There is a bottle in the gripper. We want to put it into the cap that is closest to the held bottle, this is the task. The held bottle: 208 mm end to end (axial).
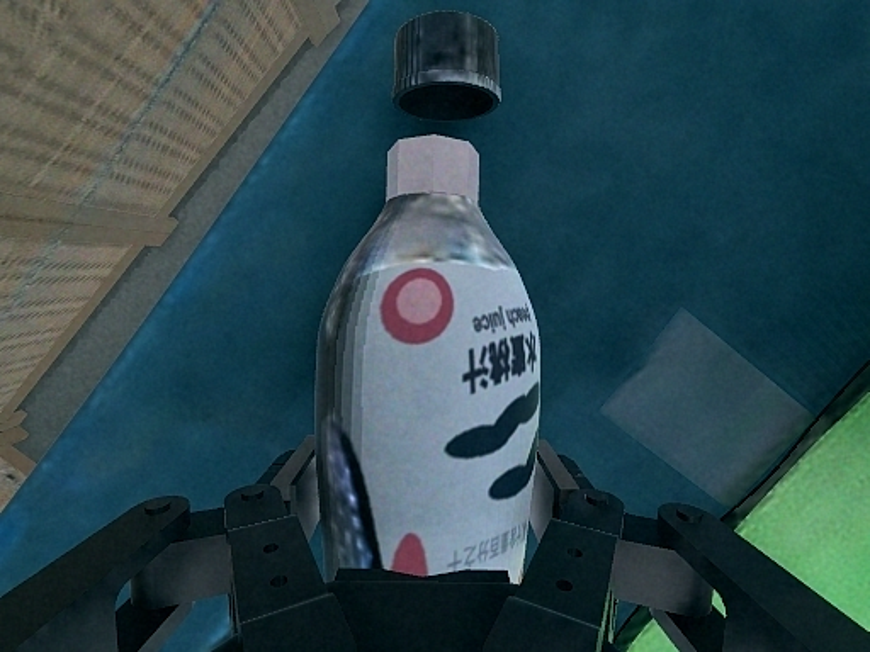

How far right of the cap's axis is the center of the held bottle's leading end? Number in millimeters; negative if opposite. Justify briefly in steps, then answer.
Leading end at (433,153), cap at (446,104)
Gap along the axis ≈ 15.7 mm
Pushed straight in, it lands at (433,99)
Its miss has a component of 12.3 px left
Scale that way ≈ 3.26 px/mm
Offset = 12.3 / 3.26 = 3.8 mm
Final answer: -3.8
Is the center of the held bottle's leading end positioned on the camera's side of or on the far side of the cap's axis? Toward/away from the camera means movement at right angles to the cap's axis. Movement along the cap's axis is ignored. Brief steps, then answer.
Leading end at (433,153), cap at (446,104)
Gap along the axis ≈ 15.7 mm
Pushed straight in, it lands at (433,99)
Its miss has a component of 4.7 px towards the camera
Scale that way ≈ 1.26 px/mm
Offset = 4.7 / 1.26 = 3.7 mm
Final answer: camera's side
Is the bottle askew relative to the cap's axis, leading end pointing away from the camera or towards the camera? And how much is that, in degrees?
away, 5°
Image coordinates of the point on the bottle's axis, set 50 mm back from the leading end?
(429,316)
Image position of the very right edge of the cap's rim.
(493,104)
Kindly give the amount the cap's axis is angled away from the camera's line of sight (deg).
70°
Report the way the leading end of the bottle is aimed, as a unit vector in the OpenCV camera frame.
[0.02, -1.00, -0.03]
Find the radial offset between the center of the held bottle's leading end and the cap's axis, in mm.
5.3 mm
